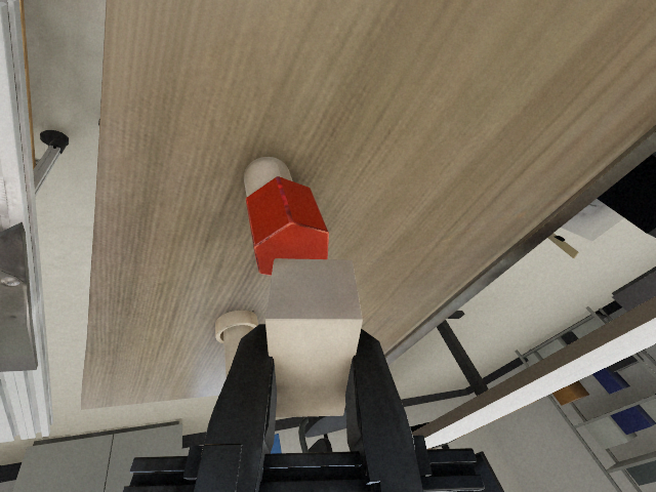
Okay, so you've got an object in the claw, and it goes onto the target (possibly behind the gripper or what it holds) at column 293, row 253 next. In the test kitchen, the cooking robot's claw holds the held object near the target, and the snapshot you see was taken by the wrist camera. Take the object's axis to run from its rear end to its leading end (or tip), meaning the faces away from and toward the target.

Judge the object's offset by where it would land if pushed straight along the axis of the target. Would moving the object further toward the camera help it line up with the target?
No
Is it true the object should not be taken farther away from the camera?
No
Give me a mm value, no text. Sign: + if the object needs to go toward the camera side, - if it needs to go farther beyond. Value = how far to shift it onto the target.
-2
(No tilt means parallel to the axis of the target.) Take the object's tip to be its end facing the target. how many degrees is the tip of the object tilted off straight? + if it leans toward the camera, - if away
-13°
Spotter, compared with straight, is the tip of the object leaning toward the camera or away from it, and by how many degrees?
Away from the camera, 13°
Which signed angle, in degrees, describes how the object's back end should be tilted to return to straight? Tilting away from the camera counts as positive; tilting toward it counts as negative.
+13°
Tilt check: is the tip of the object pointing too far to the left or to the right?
right
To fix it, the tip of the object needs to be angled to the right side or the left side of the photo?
It needs to be angled to the left side.
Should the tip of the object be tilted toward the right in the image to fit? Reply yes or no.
no
